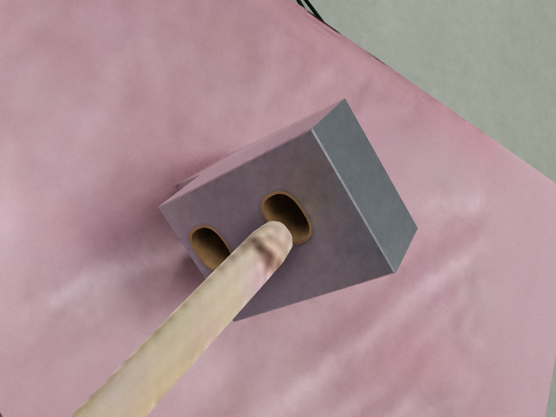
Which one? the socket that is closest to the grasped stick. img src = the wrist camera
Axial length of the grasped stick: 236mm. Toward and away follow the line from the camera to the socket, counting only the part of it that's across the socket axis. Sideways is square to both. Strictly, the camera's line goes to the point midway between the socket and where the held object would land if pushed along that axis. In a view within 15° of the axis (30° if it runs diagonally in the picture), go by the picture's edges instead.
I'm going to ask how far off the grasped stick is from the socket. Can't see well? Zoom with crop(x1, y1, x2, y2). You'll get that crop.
crop(190, 180, 360, 350)
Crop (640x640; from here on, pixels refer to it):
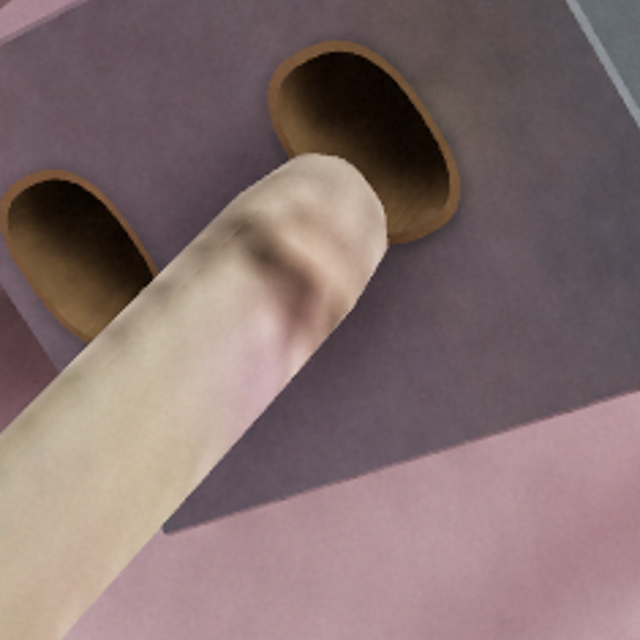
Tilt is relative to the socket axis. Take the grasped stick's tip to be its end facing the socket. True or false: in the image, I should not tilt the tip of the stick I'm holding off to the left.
False
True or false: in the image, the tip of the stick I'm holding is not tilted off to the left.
True
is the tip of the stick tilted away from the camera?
no
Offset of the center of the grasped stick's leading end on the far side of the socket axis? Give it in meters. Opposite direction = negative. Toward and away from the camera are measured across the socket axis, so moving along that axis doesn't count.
0.0034
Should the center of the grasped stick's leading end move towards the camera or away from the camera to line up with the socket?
towards
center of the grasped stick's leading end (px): x=351, y=192
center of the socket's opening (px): x=362, y=144
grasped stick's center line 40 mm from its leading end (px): x=85, y=476
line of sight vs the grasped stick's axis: 54°
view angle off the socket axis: 37°
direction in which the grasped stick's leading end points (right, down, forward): [0.56, -0.57, 0.61]
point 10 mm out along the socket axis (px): x=318, y=194
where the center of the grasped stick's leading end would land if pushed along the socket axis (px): x=361, y=180
